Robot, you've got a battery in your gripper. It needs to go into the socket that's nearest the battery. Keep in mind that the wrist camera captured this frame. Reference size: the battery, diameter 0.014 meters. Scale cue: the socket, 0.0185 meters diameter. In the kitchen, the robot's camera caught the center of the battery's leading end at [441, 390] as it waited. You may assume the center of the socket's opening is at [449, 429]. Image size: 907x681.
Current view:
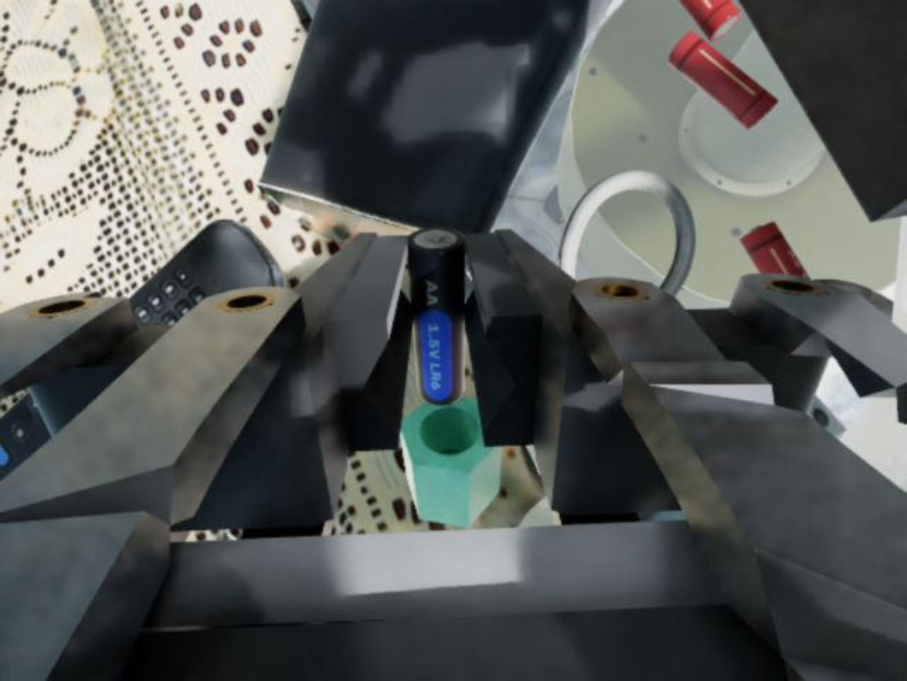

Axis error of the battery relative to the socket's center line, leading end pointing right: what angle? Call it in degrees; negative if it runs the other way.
-1

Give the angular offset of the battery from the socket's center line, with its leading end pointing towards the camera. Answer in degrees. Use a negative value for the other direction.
1

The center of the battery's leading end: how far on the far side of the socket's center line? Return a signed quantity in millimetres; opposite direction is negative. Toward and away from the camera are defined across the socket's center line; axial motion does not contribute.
5.6
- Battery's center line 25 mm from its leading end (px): [438, 322]
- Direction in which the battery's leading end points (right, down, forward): [0.01, 0.79, 0.61]
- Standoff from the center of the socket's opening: 11.8 mm
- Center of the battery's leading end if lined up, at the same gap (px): [448, 403]
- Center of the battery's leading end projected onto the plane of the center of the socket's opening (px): [442, 416]
